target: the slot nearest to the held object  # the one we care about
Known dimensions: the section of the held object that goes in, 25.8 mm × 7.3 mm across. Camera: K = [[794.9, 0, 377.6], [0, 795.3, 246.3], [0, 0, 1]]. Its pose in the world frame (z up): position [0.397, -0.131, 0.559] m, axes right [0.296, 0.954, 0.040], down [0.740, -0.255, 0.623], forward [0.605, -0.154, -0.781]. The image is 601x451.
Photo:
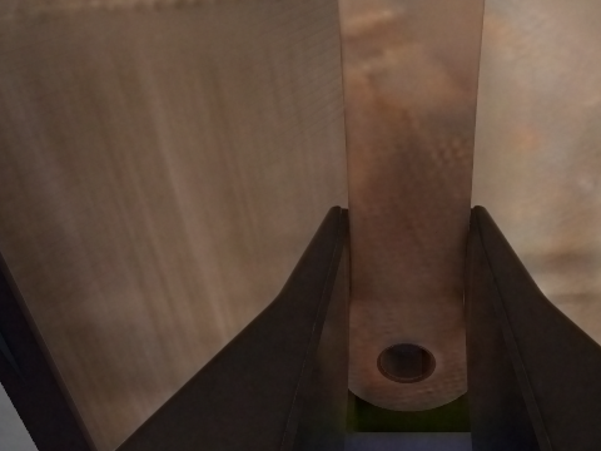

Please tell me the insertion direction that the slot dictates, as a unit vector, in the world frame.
[0.96, -0.26, 0.00]
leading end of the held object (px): [406, 397]
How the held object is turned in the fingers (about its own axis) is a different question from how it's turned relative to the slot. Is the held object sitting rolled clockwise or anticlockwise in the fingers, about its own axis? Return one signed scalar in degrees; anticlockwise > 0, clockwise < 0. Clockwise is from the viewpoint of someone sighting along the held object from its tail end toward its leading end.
-1
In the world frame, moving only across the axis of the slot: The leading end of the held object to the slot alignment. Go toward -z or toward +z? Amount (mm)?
+z, 3 mm
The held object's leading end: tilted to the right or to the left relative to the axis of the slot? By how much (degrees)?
left, 1°
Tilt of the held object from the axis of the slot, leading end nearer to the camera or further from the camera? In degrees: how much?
further, 1°
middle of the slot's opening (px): [430, 411]
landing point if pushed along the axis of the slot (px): [406, 400]
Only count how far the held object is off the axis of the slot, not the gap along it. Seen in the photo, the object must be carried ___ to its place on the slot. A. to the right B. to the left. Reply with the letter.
A
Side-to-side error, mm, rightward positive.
-4 mm
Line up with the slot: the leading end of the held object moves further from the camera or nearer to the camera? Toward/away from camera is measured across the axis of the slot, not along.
nearer
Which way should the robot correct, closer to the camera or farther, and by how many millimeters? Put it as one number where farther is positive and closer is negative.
-3 mm
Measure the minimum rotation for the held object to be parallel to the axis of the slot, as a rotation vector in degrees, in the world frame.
[0, -1, 1]
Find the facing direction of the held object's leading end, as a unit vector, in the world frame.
[0.96, -0.28, -0.02]
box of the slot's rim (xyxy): [352, 391, 509, 432]
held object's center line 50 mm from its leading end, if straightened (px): [402, 168]
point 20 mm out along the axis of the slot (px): [430, 333]
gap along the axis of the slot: 1 mm
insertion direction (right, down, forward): [0.03, 0.78, 0.62]
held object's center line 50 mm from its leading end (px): [410, 171]
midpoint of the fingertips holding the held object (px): [413, 240]
